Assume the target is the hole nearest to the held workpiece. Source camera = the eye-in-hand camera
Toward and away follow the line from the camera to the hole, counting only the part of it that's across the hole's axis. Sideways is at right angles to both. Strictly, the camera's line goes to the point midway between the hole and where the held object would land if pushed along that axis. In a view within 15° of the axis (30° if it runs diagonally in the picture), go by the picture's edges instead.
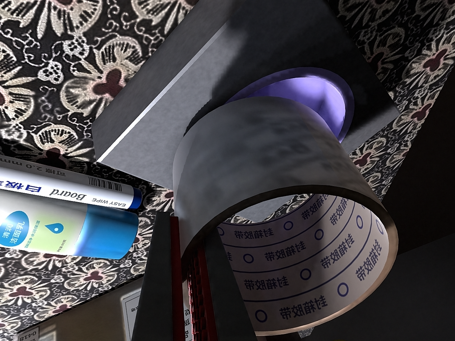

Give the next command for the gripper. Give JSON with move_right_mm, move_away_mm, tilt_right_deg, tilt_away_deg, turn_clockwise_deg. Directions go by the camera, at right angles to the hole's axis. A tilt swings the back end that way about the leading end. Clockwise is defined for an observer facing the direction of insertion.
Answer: {"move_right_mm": 16.8, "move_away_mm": 12.9, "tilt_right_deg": 5, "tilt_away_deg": 16, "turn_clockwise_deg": 0}
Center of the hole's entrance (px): (277, 141)
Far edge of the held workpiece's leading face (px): (283, 219)
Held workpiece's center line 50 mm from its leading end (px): (280, 249)
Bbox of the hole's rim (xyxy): [206, 77, 345, 190]
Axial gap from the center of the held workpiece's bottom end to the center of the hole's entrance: 19 mm
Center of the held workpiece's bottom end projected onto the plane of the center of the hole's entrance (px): (241, 144)
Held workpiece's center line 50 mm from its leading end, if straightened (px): (302, 259)
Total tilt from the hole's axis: 17 deg
